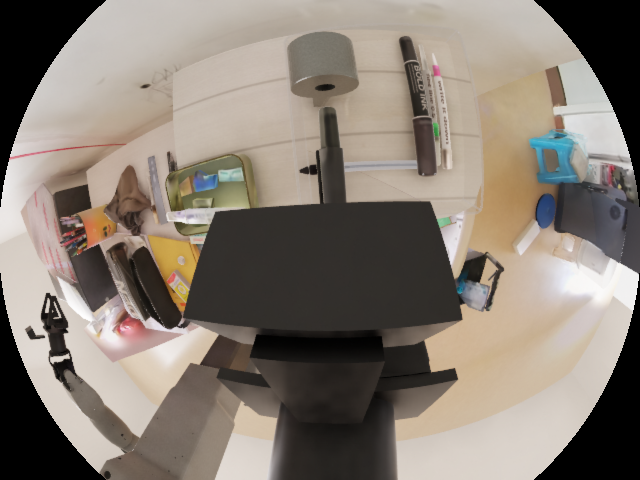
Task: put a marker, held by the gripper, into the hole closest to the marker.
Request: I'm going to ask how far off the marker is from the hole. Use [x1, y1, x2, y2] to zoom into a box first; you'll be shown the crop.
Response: [270, 70, 390, 190]
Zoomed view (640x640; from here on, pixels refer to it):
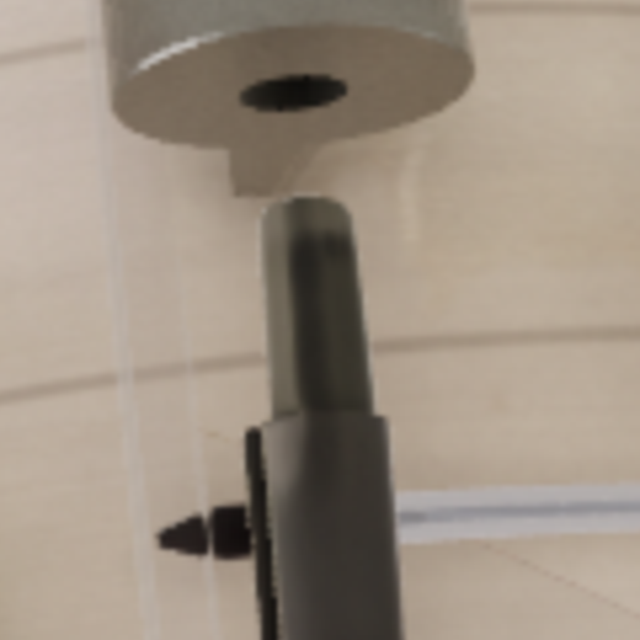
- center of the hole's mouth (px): [293, 93]
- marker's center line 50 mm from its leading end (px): [335, 555]
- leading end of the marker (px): [303, 204]
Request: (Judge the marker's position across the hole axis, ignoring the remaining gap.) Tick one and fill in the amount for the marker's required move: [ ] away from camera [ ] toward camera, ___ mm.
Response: Toward camera, 7.1 mm
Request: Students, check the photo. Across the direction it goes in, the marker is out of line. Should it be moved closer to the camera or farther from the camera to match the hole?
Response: Closer
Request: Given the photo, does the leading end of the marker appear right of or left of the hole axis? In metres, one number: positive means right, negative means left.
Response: -0.0005
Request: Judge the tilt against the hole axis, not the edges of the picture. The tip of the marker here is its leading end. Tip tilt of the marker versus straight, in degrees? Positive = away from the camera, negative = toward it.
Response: +6°
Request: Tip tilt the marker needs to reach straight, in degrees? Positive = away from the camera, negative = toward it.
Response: -6°
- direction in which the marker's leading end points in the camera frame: [-0.08, -0.97, -0.21]
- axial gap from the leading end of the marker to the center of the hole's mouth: 0.0143 m
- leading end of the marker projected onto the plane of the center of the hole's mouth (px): [292, 111]
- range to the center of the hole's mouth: 16.7 cm
